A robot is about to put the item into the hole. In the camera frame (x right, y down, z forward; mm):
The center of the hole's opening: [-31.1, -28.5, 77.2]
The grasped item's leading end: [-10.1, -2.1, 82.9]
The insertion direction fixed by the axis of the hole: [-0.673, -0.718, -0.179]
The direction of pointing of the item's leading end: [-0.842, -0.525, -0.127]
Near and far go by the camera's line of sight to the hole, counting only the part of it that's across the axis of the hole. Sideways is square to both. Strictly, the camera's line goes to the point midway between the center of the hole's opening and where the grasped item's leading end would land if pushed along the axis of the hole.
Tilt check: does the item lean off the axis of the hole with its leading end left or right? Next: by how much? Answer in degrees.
14.6 deg left

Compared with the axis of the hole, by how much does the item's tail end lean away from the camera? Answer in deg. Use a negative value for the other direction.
-3.6

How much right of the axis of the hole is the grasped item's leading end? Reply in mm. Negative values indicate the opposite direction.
-2.7
